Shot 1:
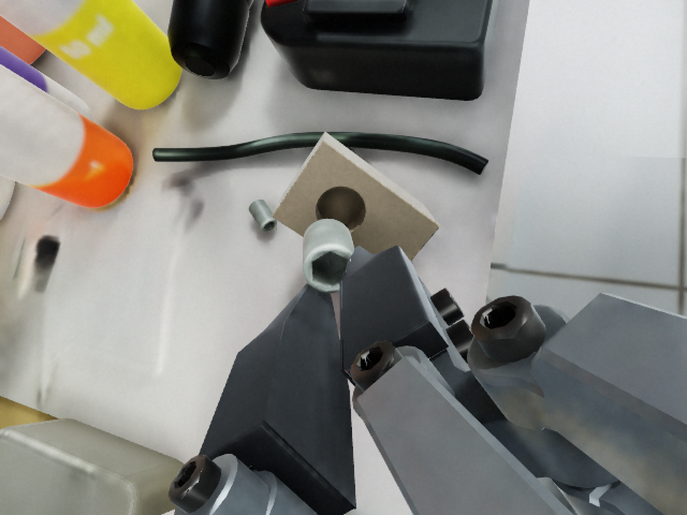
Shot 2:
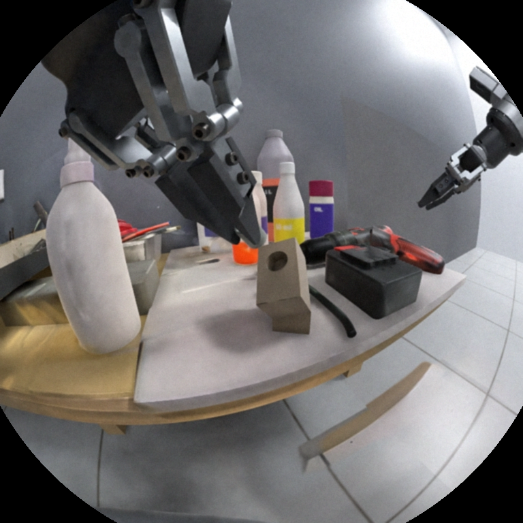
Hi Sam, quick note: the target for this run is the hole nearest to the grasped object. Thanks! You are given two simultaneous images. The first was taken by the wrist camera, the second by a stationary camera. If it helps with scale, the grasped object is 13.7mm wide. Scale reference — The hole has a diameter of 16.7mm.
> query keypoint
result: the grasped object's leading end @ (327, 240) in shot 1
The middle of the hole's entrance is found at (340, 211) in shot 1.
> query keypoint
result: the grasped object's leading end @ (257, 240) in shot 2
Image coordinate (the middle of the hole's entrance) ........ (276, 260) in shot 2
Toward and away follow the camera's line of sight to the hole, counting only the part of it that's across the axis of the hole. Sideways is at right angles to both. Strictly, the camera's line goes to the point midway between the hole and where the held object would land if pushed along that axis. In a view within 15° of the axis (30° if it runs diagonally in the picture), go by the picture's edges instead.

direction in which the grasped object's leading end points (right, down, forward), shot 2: [0.44, 0.45, 0.78]
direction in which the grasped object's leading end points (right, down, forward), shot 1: [-0.08, -0.46, 0.88]
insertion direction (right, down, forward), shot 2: [0.42, 0.54, 0.73]
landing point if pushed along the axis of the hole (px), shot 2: (271, 259)
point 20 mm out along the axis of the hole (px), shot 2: (265, 243)
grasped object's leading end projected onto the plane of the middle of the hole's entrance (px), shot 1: (328, 216)
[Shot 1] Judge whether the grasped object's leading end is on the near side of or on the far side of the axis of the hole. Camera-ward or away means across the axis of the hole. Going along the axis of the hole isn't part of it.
far side
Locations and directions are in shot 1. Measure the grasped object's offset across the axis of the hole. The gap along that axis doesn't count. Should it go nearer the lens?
Yes
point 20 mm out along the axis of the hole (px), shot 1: (341, 230)
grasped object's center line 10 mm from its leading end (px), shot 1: (329, 256)
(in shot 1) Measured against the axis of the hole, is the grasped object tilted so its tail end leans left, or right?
right
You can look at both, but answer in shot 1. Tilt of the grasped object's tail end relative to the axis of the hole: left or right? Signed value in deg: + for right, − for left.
4
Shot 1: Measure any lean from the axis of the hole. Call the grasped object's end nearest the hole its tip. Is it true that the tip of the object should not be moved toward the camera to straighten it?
Yes
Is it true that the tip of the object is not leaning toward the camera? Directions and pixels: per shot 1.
No
